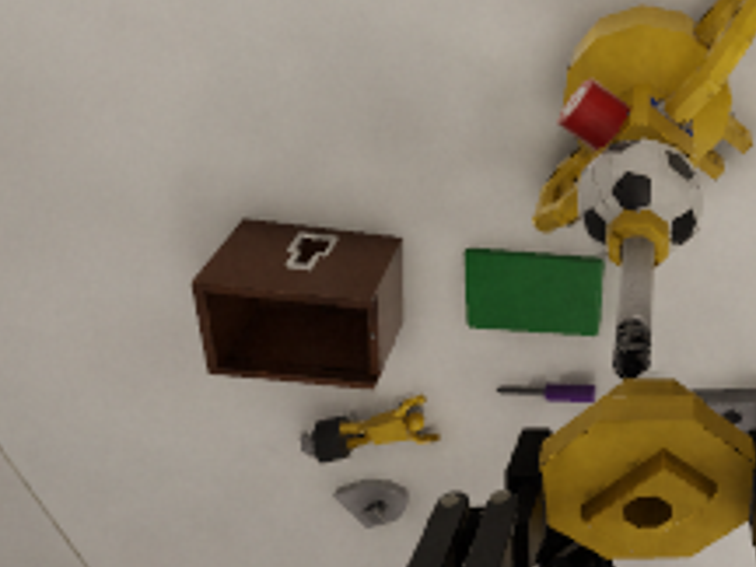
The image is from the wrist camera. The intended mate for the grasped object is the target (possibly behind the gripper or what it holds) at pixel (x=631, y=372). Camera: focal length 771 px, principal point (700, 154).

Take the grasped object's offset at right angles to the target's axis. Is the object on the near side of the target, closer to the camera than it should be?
No
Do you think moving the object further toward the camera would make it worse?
No
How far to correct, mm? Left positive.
5 mm
